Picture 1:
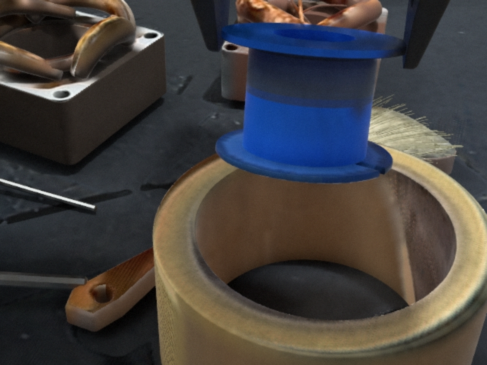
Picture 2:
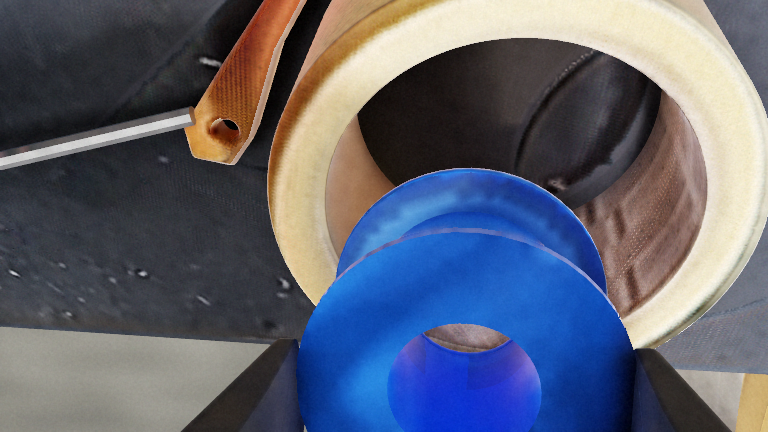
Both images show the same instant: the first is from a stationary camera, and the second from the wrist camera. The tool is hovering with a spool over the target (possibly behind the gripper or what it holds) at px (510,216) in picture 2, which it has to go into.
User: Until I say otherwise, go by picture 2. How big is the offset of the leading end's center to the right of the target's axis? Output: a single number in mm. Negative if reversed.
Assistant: -9
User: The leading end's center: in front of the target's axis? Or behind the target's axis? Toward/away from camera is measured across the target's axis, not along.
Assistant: Behind
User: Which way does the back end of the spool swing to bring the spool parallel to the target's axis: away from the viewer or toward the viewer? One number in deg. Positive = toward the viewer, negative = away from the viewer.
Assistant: -17
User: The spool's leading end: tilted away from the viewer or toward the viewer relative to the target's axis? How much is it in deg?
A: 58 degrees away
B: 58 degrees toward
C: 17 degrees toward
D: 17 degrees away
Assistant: D
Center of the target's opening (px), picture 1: (325, 224)
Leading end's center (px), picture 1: (303, 155)
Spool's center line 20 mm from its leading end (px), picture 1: (310, 86)
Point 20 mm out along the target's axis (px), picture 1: (331, 170)
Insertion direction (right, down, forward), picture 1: [-0.02, 0.81, 0.59]
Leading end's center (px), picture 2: (468, 297)
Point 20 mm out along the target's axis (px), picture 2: (513, 278)
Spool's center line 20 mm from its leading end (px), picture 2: (466, 347)
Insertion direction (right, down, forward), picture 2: [0.10, -0.58, 0.81]
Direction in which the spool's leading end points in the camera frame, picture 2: [0.12, -0.32, 0.94]
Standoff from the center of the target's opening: 25 mm
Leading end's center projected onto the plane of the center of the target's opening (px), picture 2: (470, 219)
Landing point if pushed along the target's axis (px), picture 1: (297, 222)
